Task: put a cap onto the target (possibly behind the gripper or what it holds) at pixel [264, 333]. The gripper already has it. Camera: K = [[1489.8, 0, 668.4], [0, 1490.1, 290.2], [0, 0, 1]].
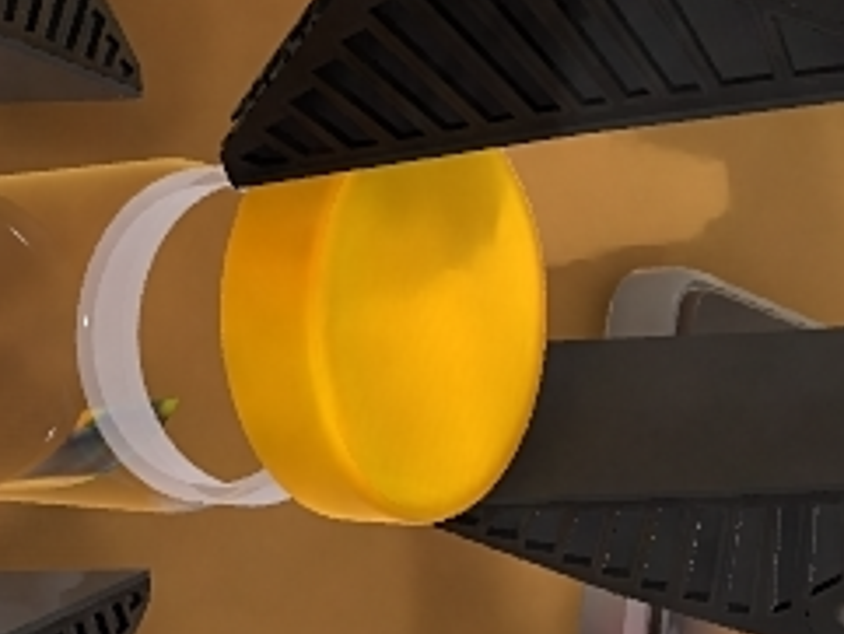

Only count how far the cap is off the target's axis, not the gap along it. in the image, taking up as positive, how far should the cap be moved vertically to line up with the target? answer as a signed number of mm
-2 mm

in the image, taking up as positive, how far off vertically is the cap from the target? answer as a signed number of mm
+2 mm

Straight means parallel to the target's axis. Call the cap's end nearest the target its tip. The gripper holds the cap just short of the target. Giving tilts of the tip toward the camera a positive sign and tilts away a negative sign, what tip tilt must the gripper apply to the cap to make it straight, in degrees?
-6°
